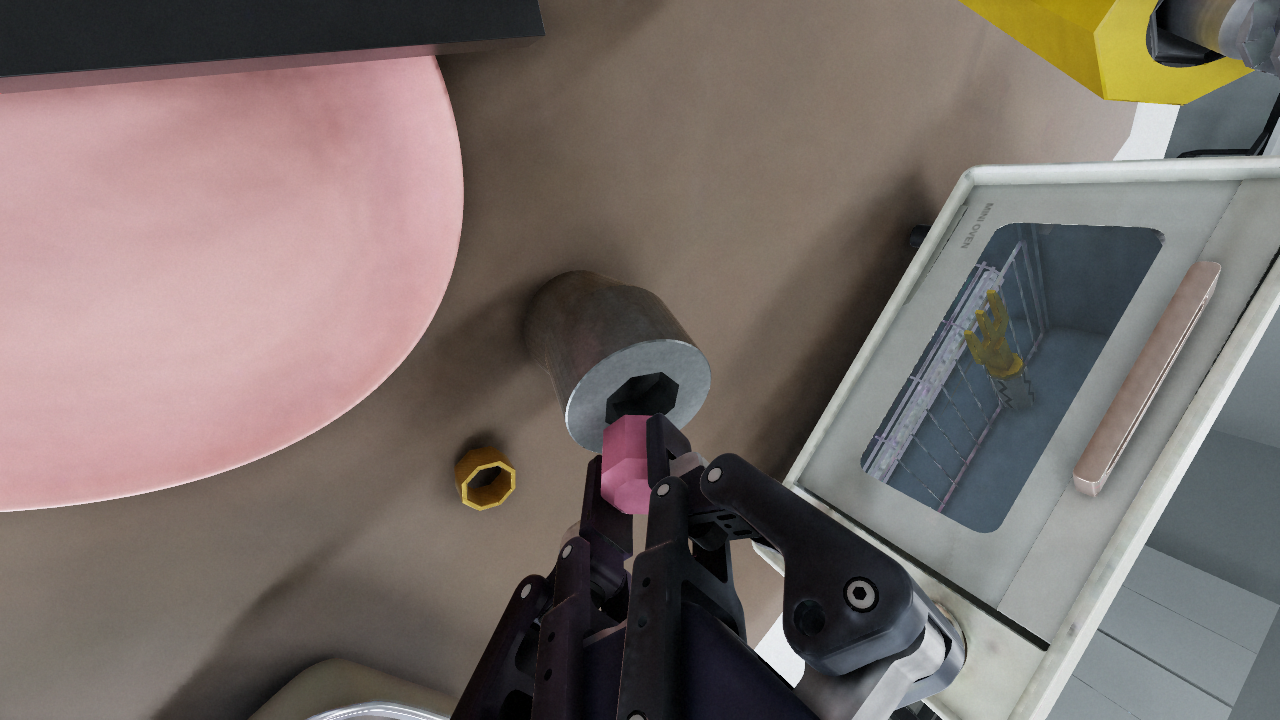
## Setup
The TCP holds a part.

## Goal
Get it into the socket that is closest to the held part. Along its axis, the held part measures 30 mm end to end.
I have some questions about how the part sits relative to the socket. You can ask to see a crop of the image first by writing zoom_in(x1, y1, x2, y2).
zoom_in(510, 320, 730, 540)
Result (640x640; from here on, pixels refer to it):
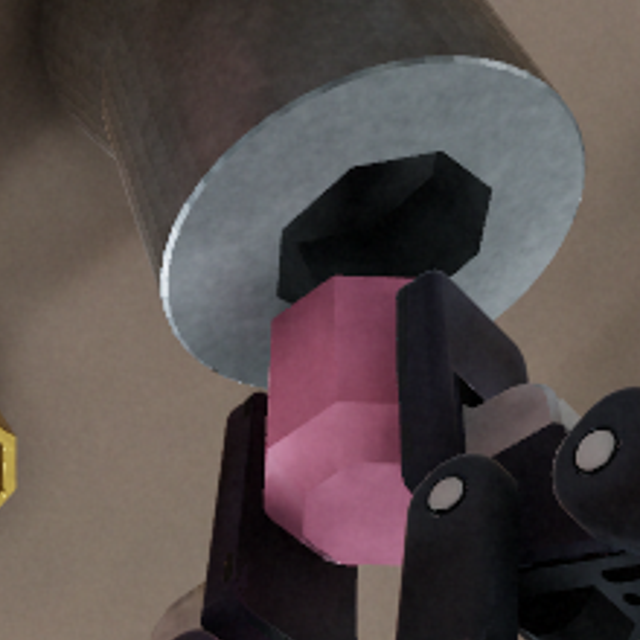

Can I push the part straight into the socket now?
Not yet. Tilt the part's rear end 14° to the right and 16° away from the viewer, pivoting on its leading end. Move the part 9.3 mm to the right and 11.6 mm toward the viewer. Then guide it straight in.

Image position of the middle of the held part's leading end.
(367, 352)

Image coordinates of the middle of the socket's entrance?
(385, 242)

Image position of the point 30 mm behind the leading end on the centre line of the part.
(377, 515)

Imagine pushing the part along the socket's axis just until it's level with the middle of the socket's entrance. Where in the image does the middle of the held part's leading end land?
(350, 315)

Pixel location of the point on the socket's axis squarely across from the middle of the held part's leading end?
(404, 278)

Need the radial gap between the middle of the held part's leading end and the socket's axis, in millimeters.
14.9 mm

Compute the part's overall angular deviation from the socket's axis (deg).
21°
